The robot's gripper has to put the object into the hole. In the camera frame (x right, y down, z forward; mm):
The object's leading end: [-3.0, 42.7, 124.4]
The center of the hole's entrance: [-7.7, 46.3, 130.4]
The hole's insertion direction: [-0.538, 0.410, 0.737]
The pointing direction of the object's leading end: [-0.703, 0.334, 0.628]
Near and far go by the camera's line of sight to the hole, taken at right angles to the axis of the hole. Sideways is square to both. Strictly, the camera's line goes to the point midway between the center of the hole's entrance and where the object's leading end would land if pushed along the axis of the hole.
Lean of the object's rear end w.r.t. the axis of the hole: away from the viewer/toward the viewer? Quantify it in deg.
away, 11 degrees
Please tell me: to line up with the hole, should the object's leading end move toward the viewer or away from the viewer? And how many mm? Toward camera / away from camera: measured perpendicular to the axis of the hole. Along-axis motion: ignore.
toward, 0.3 mm
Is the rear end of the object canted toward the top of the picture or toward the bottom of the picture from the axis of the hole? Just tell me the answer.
down
